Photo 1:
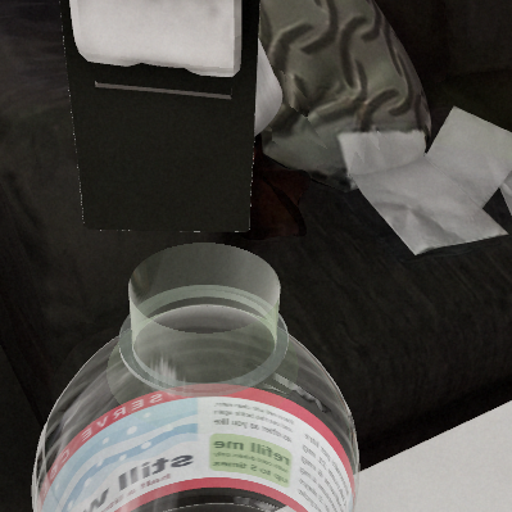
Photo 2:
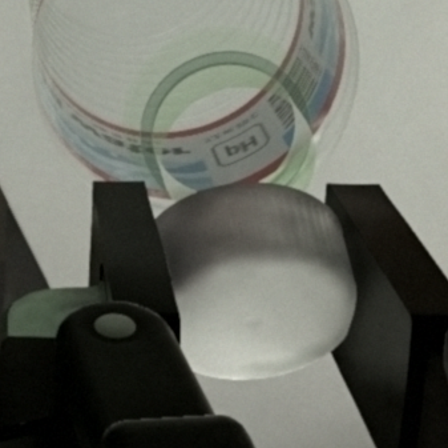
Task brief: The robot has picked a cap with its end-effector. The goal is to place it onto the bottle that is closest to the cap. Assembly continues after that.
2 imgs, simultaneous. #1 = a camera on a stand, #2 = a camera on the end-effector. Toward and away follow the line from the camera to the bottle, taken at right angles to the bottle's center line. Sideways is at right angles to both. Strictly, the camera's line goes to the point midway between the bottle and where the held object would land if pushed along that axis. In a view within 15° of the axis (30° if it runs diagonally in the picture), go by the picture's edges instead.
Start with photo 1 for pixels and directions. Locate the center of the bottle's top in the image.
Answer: (206, 333)

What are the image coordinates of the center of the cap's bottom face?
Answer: (194, 119)

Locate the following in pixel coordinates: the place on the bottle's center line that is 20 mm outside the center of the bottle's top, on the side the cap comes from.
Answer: (205, 241)

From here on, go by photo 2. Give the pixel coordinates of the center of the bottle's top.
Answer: (226, 135)

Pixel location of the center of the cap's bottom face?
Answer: (239, 252)

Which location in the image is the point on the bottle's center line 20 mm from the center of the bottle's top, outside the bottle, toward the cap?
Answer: (248, 184)

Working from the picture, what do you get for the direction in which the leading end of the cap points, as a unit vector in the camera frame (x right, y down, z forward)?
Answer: [0.00, -0.65, 0.76]

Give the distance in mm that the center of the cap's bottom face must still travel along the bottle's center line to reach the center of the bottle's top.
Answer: 39.2 mm

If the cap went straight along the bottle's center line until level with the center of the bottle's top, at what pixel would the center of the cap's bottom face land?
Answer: (198, 143)

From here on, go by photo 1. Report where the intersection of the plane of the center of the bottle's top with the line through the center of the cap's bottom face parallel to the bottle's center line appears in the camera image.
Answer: (197, 316)

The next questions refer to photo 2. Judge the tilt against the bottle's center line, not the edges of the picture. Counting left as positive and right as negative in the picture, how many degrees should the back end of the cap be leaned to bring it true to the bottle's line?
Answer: -9°

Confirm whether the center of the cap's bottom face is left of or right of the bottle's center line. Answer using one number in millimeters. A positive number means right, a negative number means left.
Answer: -4.8

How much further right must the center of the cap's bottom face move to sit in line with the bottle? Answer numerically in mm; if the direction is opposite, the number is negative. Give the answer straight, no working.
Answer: 4.8

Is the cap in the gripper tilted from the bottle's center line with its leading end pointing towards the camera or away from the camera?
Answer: towards

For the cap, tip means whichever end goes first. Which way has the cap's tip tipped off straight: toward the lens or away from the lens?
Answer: Toward the lens, by 22°.
